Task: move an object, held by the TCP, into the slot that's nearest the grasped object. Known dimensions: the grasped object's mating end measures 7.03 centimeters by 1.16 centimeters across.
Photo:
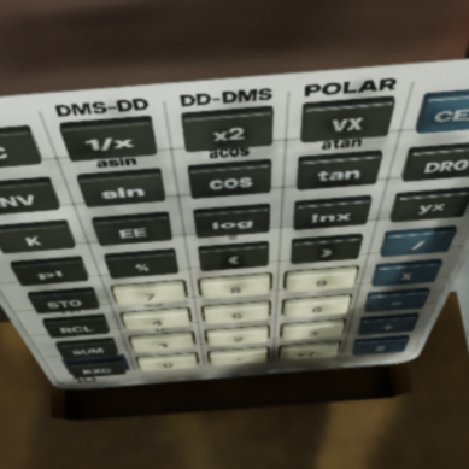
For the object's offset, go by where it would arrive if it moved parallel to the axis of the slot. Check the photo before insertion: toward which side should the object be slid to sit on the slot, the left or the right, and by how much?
The left, 1 mm
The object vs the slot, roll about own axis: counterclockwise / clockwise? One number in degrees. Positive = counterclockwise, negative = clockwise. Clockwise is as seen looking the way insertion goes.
0
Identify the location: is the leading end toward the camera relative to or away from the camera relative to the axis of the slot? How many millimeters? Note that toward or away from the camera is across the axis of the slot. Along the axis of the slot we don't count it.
0 mm
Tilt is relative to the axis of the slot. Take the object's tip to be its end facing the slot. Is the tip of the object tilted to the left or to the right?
The tip is tilted to the right.
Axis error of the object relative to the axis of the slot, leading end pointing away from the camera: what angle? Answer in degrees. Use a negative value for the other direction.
5
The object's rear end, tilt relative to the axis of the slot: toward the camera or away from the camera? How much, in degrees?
toward, 5 degrees
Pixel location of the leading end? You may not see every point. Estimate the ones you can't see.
(234, 351)
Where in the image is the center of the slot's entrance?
(230, 374)
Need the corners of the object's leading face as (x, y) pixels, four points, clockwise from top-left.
(62, 340), (402, 312), (410, 363), (62, 391)
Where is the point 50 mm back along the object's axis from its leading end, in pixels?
(226, 234)
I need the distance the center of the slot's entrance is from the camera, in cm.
19.5 cm
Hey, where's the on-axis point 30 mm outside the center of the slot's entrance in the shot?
(230, 308)
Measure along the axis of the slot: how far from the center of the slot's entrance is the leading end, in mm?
12 mm
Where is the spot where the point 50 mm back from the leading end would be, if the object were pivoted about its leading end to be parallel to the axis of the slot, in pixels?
(236, 210)
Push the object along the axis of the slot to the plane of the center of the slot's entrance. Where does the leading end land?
(233, 375)
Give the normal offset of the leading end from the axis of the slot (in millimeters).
1 mm
